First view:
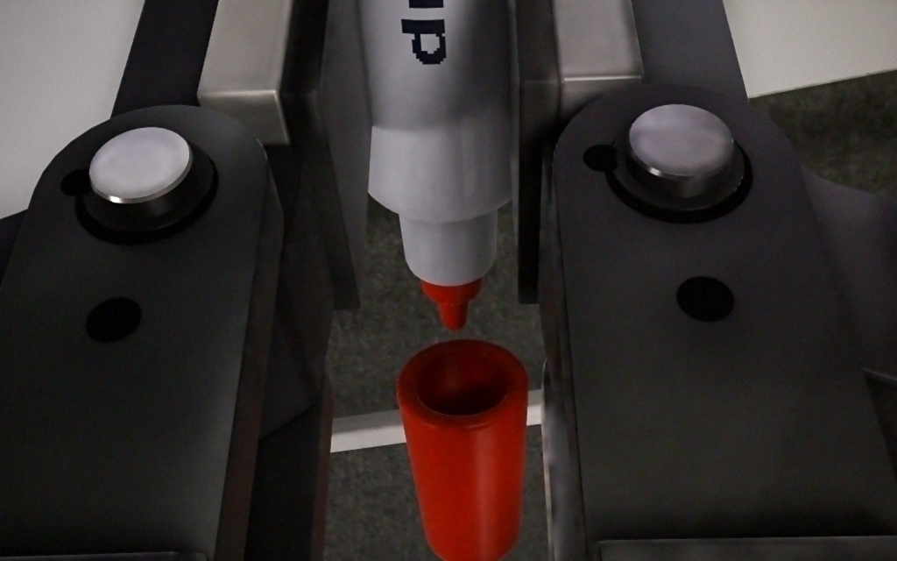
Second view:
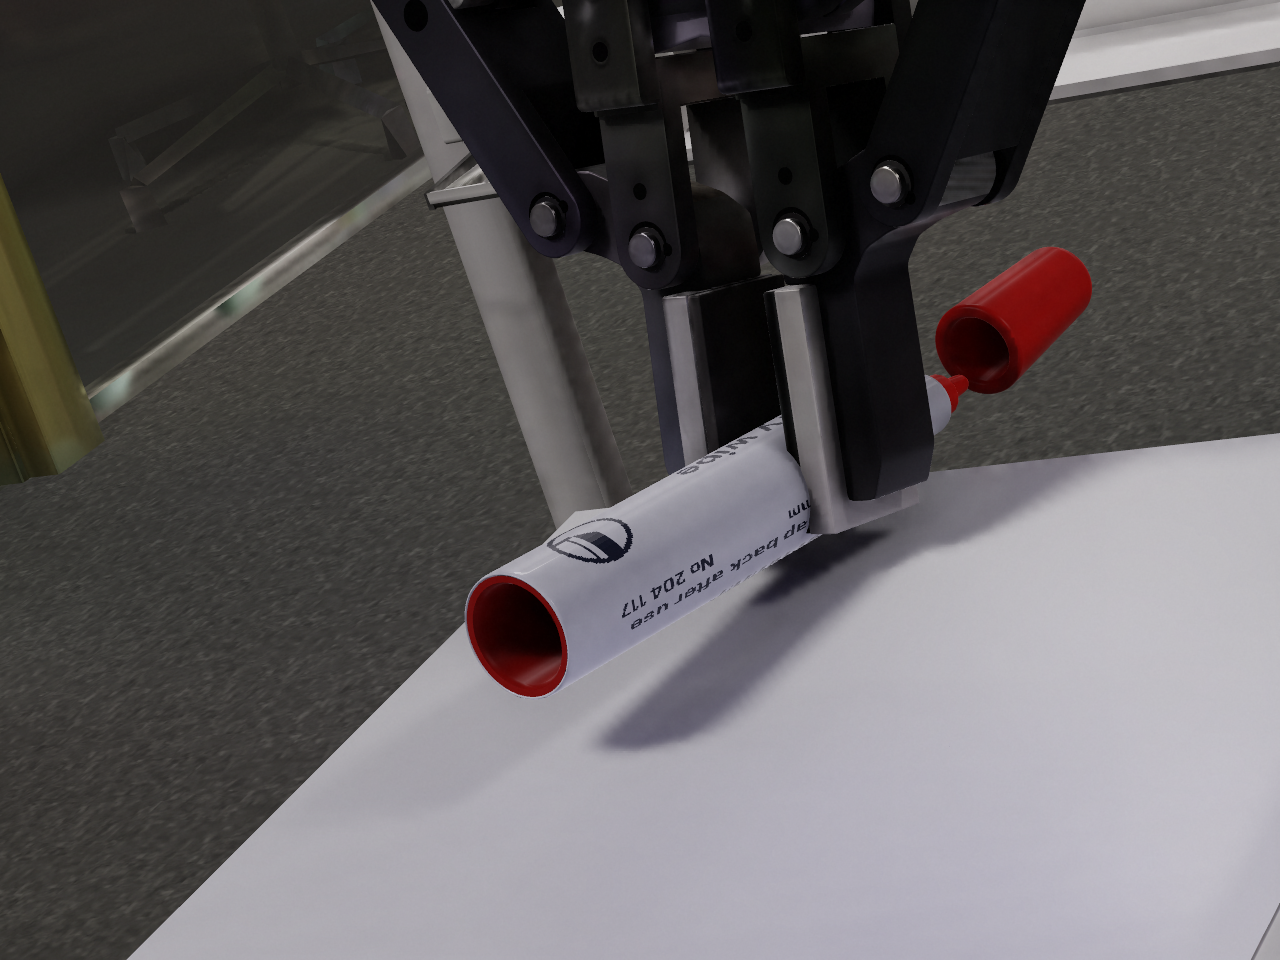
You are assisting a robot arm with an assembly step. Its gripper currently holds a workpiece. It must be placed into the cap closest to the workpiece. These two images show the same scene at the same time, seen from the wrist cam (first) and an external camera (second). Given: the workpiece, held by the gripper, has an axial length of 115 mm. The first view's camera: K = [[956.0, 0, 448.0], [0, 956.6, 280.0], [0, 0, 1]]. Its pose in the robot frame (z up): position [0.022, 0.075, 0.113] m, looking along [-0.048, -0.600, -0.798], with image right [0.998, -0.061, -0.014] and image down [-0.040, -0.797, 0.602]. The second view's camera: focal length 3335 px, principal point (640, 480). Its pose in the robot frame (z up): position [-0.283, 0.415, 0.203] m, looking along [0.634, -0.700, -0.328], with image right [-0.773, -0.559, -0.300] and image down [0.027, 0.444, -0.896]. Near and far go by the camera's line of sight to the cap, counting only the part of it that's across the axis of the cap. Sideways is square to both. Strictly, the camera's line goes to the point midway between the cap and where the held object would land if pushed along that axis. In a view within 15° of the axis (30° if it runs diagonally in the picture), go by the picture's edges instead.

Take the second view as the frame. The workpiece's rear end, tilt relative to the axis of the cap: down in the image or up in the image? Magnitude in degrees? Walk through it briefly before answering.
Leading end at (967, 379)
50 mm back along its center line: (789, 480)
If it were straight, that would be at (805, 519)
The difference has a component of 39.3 px up in the image
At about 6.64 px/mm, that's 39.3 / 6.64 = 5.9 mm
Its rear end leans asin(5.9 / 50) = 7° that way, so its leading end points down in the image
Answer: 7° up
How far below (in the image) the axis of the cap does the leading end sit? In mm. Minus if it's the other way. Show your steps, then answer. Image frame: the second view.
Leading end at (967, 379), cap at (976, 351)
Gap along the axis ≈ 5.2 mm
Pushed straight in, it lands at (983, 365)
Its miss has a component of 15.6 px down in the image
Scale that way ≈ 6.16 px/mm
Offset = 15.6 / 6.16 = 2.5 mm
Answer: 2.5
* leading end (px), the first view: (455, 332)
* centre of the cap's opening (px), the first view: (462, 378)
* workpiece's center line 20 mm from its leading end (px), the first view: (447, 202)
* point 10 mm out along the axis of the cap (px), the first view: (457, 314)
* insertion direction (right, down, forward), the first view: [0.06, 0.80, 0.60]
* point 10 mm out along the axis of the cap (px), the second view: (945, 377)
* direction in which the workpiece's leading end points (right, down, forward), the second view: [0.61, -0.33, 0.72]
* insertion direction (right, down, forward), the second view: [0.56, -0.44, 0.70]
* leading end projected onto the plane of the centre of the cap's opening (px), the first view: (457, 364)
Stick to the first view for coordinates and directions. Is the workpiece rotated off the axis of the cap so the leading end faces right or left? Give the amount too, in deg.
1° left
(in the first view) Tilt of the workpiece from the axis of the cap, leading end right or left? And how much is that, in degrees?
1° left
